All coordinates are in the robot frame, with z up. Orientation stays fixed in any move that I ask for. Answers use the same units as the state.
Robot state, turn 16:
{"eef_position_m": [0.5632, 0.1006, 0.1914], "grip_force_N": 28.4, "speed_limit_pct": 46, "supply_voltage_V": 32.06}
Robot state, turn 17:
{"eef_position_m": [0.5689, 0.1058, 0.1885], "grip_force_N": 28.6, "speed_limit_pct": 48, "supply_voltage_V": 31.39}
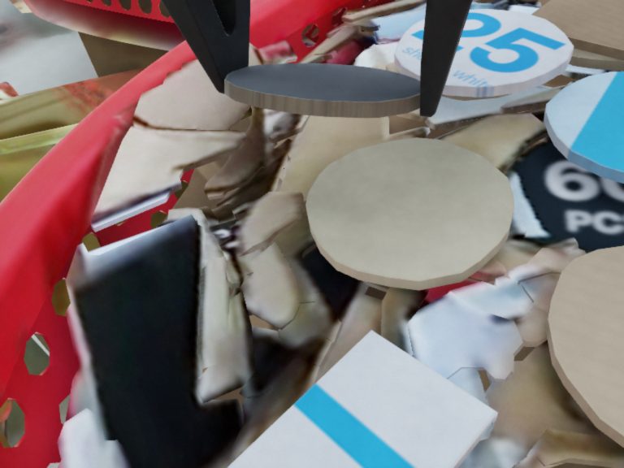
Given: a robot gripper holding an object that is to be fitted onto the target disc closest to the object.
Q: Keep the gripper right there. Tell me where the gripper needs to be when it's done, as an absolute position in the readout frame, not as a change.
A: [0.5689, 0.1058, 0.1885]

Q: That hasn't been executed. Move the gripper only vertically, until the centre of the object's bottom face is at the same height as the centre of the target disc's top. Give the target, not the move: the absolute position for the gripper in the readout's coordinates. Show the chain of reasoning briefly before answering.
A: Now at [0.5689, 0.1058, 0.1885]
Move by [0.0000, 0.0000, -0.0296]
x: 0.5689 + 0.0000 = 0.5689
y: 0.1058 + 0.0000 = 0.1058
z: 0.1885 - 0.0296 = 0.1589
Final answer: [0.5689, 0.1058, 0.1589]
